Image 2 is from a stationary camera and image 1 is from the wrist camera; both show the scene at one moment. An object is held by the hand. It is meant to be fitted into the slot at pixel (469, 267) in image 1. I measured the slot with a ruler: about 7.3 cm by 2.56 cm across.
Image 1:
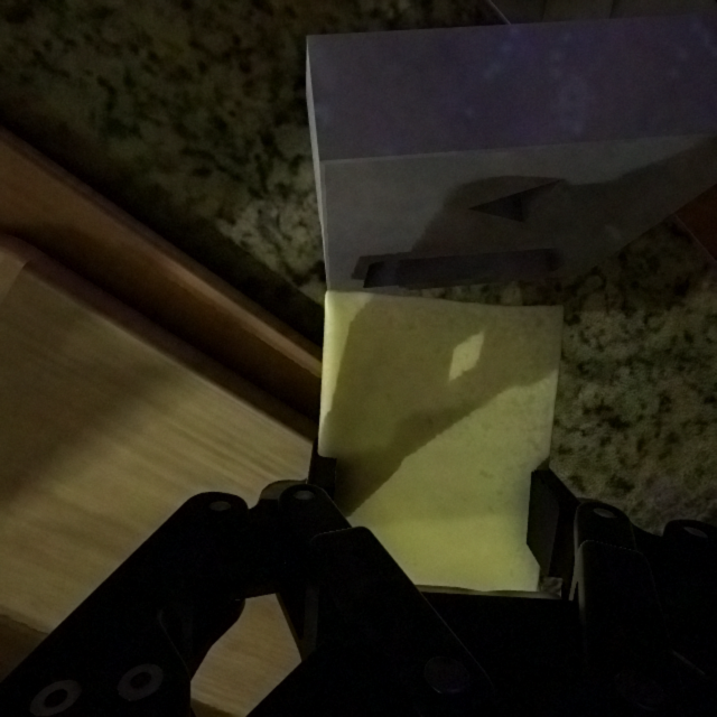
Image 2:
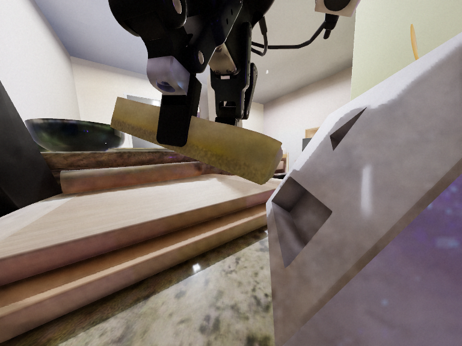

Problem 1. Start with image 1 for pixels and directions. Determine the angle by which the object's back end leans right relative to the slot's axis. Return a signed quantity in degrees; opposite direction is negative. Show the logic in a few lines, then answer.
Leading end at [439, 299]
50 mm back along its center line: [427, 458]
If it were straight, that would be at [462, 463]
The difference has a component of 35.4 px left
At about 3.32 px/mm, that's 35.4 / 3.32 = 10.7 mm
Its back end leans asin(10.7 / 50) = 12° that way, so its leading end points right
Answer: -12
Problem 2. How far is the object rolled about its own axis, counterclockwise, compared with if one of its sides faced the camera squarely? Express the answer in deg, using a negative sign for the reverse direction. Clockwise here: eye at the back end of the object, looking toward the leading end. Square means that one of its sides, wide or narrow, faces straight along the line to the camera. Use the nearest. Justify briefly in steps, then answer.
Across its leading end, its midline runs from [327, 291] to [550, 306]
Square to the camera, that would run from [330, 293] to [557, 305]
So it's rolled about 10° clockwise
Answer: -10
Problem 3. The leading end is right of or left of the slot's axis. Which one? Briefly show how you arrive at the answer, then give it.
Leading end at [439, 299], slot at [469, 267]
Gap along the axis ≈ 14.5 mm
Pushed straight in, it lands at [433, 255]
Its miss has a component of 33.6 px left
Scale that way ≈ 3.1 px/mm
Offset = 33.6 / 3.1 = 10.8 mm
Answer: Left
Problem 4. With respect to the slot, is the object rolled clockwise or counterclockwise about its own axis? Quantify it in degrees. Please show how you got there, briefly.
Across its leading end, its midline runs from [327, 291] to [550, 306]
Matched to the slot, that would run from [327, 291] to [549, 306]
So it's rolled about 2° counterclockwise
Answer: 2 degrees counterclockwise
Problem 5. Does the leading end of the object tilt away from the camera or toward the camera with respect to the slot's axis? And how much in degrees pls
10 degrees toward
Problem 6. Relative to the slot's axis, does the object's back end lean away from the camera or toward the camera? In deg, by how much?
10 degrees away
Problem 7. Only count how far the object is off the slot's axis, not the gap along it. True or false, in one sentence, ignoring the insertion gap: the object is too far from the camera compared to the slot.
False, it is not too far from the camera.
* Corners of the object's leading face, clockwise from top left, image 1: [325, 288], [566, 304], [535, 308], [328, 294]
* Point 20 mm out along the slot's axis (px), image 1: [477, 323]
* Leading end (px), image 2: [277, 165]
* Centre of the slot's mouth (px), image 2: [288, 203]
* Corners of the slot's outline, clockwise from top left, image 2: [289, 175], [336, 210], [284, 270], [271, 201]
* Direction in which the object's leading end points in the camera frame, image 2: [0.88, 0.34, -0.32]
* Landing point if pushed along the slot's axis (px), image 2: [297, 177]
